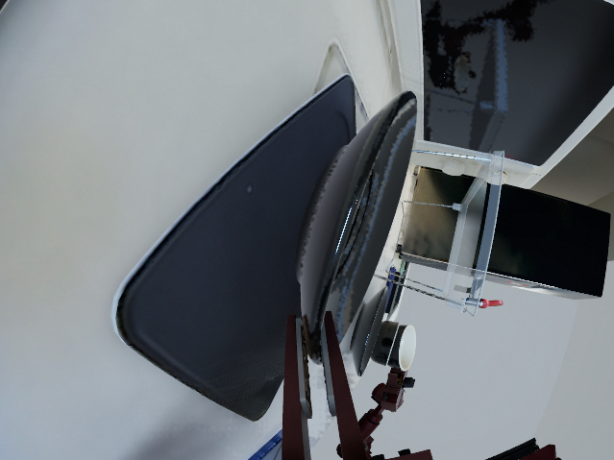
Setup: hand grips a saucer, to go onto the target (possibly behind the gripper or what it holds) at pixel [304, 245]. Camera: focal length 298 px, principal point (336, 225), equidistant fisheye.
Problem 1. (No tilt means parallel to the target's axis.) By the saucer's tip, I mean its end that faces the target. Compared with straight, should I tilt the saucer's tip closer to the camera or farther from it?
Farther from the camera.
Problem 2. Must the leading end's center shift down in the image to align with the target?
yes
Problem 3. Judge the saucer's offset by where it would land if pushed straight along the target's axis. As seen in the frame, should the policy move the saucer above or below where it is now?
Below
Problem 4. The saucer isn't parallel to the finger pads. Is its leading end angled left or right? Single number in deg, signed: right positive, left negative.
-59
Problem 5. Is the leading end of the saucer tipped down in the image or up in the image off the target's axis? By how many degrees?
up, 6 degrees
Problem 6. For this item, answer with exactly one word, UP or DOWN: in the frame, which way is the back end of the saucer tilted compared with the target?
DOWN
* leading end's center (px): (331, 216)
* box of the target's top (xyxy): [101, 67, 358, 426]
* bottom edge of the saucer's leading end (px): (307, 286)
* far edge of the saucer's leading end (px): (346, 223)
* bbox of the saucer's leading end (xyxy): [294, 144, 358, 286]
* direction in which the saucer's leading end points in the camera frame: [-0.91, -0.32, 0.25]
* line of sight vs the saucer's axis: 74 degrees
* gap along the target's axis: 1.1 cm
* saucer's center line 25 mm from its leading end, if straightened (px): (373, 226)
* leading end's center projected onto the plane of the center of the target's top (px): (313, 212)
